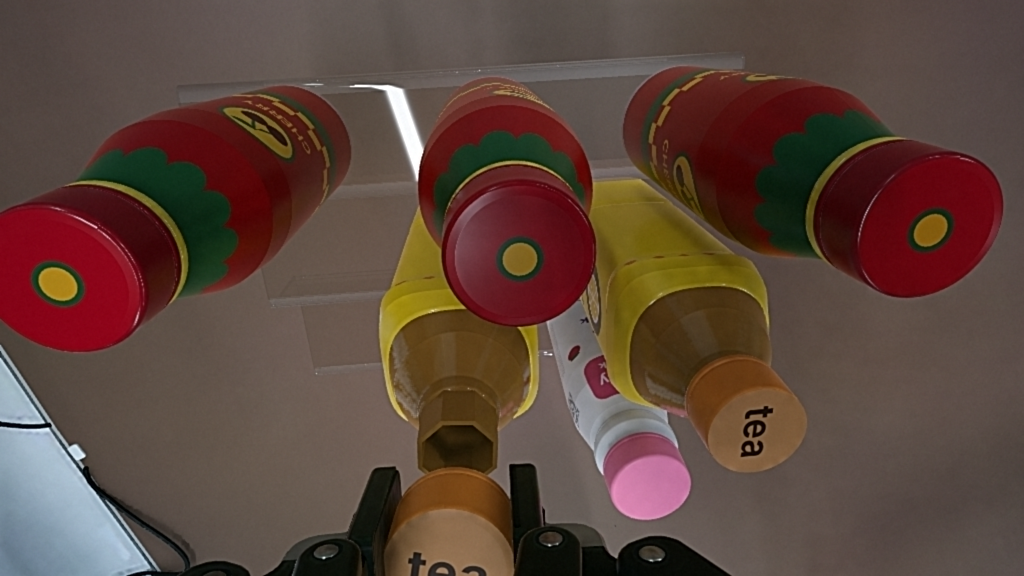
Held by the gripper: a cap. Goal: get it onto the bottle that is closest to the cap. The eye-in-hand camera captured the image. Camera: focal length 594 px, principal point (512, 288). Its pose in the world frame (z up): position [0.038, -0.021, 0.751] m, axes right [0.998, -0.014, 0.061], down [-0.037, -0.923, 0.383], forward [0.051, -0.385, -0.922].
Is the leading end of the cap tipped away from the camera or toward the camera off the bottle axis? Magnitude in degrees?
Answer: away, 14°

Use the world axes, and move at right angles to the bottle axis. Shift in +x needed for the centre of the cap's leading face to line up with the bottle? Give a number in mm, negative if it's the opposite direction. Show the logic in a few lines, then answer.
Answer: Move right ≈ -0.2 mm, along [1.00, -0.08, 0.00]
Move away from the camera ≈ -0.2 mm, along [-0.08, -1.00, 0.00]
x: -0.2 × 1.0 + -0.2 × -0.08 = -0.2 mm
So: -0.2

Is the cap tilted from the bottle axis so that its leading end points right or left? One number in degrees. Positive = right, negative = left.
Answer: 3

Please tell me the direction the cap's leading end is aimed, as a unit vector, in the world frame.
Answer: [0.04, -0.25, -0.97]

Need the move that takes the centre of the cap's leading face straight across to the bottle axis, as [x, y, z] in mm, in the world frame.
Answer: [-0.2, 0.2, 0.0]

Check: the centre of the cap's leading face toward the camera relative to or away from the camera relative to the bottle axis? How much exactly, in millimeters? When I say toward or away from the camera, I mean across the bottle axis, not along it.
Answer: away, 0.2 mm

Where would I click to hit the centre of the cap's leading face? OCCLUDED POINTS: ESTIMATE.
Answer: (455, 522)

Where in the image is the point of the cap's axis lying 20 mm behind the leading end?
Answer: (448, 569)

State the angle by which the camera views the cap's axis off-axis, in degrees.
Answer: 30°

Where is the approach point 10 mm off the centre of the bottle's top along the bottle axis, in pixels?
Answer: (456, 477)

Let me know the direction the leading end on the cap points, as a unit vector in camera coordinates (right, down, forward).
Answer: [-0.01, -0.15, 0.99]

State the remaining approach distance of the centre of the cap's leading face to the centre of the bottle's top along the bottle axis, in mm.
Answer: 26.9 mm

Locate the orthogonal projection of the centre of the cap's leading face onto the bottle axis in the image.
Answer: (455, 521)

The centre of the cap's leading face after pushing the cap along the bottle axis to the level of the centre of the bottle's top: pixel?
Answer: (458, 455)
